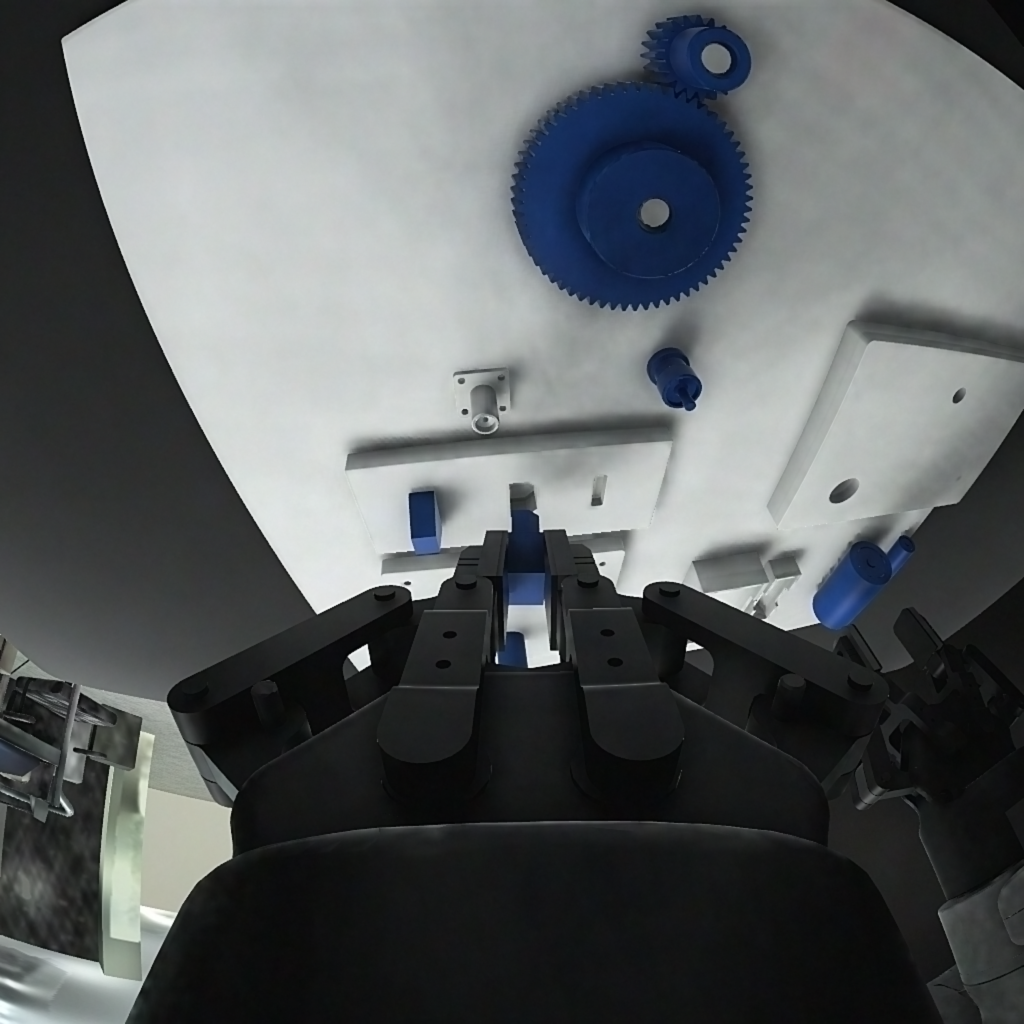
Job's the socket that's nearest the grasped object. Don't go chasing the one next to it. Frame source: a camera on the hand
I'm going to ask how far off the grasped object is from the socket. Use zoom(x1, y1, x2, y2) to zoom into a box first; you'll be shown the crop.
zoom(450, 440, 630, 620)
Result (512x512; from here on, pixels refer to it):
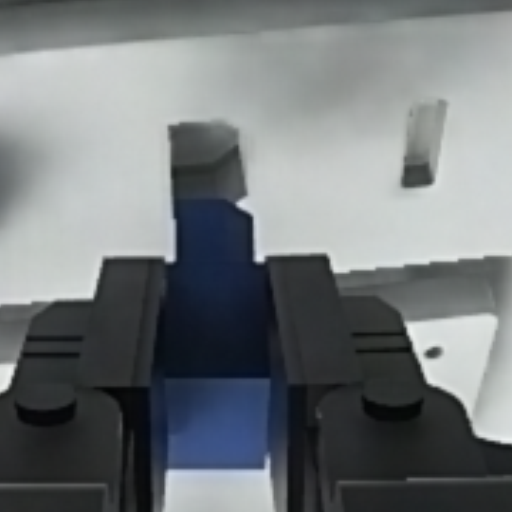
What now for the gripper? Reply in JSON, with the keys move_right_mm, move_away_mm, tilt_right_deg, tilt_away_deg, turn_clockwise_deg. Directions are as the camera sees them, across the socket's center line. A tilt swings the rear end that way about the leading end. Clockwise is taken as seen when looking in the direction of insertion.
{"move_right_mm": 1.0, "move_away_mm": 5.2, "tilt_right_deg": 6, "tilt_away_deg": -1, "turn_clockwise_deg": 0}
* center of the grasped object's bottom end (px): [213, 243]
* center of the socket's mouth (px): [209, 170]
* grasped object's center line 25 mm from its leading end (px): [216, 424]
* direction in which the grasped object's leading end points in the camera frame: [0.00, -0.79, 0.62]
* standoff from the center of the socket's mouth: 16 mm
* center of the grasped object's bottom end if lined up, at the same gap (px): [225, 268]
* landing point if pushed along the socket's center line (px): [198, 145]
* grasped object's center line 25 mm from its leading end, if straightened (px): [239, 419]
